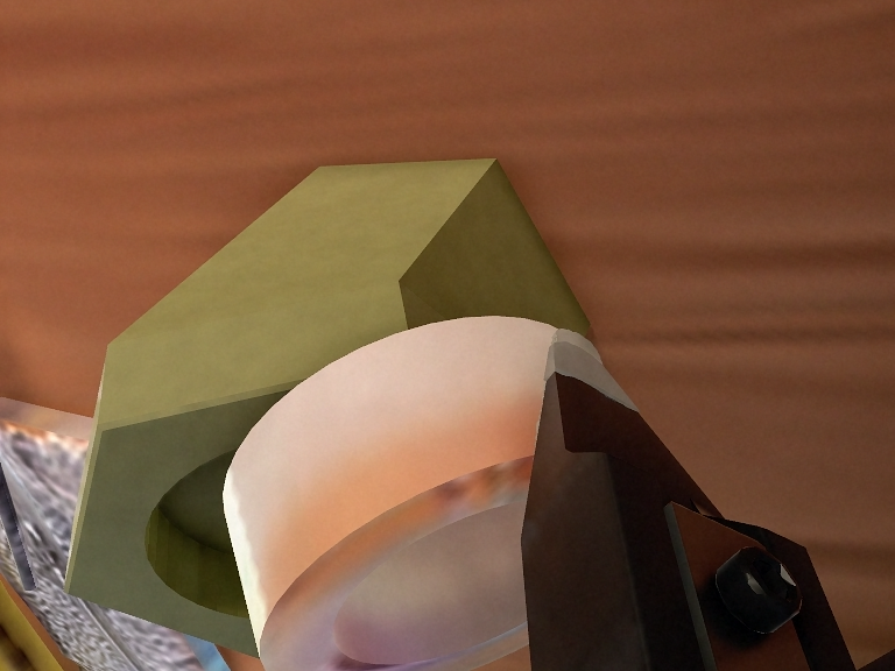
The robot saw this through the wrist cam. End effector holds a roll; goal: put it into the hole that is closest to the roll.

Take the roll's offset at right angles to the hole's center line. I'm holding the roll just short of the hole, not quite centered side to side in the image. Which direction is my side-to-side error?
Rightward.
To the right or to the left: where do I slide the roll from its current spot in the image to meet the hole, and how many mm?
To the left, 15 mm
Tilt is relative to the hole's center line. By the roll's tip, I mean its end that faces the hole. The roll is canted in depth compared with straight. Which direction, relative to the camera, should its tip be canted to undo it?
Away from the camera
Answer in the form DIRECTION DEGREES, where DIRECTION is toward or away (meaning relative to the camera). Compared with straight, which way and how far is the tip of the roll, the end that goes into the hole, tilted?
toward 3
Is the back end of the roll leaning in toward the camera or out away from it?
away
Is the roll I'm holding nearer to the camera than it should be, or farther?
It's nearer than it should be.
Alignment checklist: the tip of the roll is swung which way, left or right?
left
